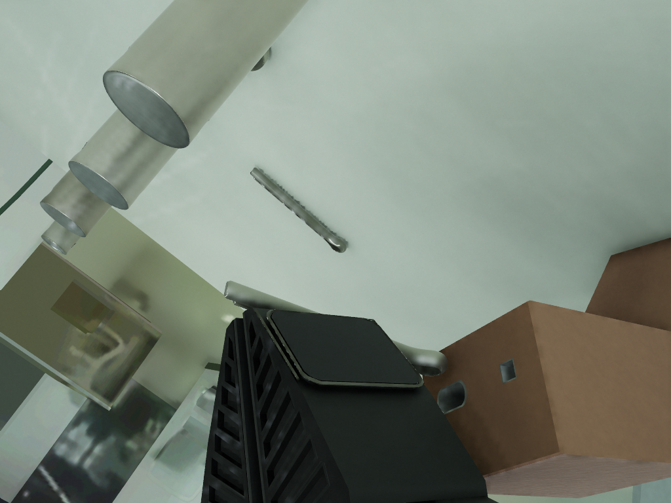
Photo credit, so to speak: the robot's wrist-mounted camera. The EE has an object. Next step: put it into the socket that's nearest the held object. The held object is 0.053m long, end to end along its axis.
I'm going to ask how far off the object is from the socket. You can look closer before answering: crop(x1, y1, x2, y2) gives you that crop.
crop(370, 310, 500, 440)
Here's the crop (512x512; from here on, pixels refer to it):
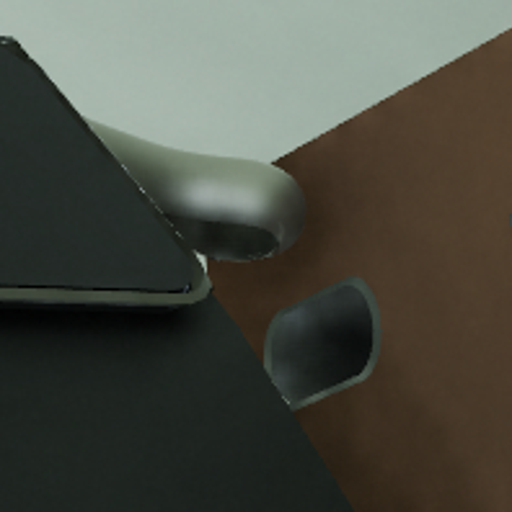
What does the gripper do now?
Swing the object's rear end 9° down in the image, pivoting on its leading end. Shift the object 6.0 mm down in the image and 1.2 mm toward the camera. Then push it straight in.
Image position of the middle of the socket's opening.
(320, 344)
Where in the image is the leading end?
(290, 230)
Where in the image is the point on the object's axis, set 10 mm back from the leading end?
(147, 179)
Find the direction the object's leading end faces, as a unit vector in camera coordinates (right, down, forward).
[0.85, 0.35, 0.40]
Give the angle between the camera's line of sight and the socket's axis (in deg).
52°
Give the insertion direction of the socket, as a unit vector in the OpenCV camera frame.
[0.87, 0.20, 0.45]
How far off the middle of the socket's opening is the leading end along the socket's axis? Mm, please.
2.0 mm
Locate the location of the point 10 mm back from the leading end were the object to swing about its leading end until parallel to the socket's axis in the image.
(143, 208)
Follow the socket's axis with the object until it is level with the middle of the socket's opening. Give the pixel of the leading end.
(318, 234)
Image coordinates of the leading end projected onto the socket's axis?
(292, 340)
